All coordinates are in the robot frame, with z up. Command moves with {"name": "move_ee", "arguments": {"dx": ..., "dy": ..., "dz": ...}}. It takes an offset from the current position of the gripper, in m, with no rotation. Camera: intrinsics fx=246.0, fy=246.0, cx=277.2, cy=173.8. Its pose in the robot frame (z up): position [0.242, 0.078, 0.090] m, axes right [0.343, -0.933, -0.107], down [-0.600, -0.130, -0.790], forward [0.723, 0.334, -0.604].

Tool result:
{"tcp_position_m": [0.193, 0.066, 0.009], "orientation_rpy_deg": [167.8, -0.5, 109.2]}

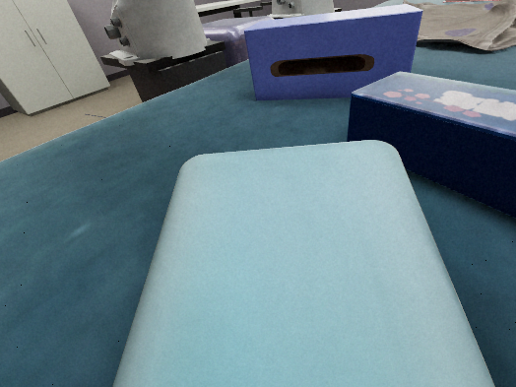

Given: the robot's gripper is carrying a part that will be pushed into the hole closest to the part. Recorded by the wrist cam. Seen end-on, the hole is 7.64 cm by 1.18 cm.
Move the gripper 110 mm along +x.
{"name": "move_ee", "arguments": {"dx": 0.110, "dy": 0.000, "dz": 0.000}}
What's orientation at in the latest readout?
[167.8, -0.5, 109.2]
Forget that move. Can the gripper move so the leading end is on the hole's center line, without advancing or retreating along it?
{"name": "move_ee", "arguments": {"dx": 0.001, "dy": -0.003, "dz": -0.015}}
